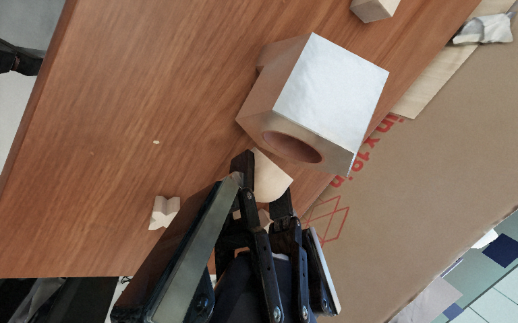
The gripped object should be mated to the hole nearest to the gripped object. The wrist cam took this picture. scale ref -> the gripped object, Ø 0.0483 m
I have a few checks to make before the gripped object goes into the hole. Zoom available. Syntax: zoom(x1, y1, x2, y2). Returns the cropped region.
zoom(220, 90, 350, 220)
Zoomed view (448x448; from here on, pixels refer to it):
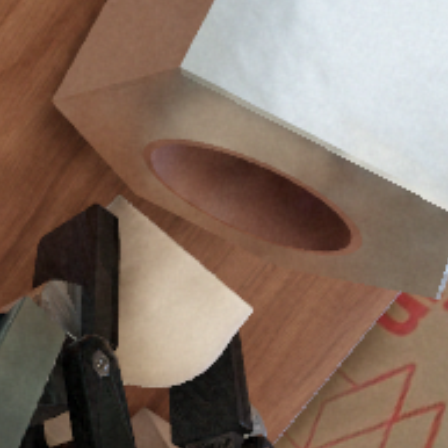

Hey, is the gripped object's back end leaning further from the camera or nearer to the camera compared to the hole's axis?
Further

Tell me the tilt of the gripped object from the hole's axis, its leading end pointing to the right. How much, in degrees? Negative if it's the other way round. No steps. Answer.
15

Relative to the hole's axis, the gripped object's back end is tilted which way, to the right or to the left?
Left

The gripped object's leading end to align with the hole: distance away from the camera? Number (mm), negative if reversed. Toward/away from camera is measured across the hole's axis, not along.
-18.6
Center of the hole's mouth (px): (245, 202)
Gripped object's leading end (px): (185, 251)
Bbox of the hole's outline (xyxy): [151, 144, 351, 251]
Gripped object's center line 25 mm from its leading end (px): (124, 322)
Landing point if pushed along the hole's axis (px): (207, 207)
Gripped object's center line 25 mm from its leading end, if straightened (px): (143, 337)
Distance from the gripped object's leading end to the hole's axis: 20.3 mm
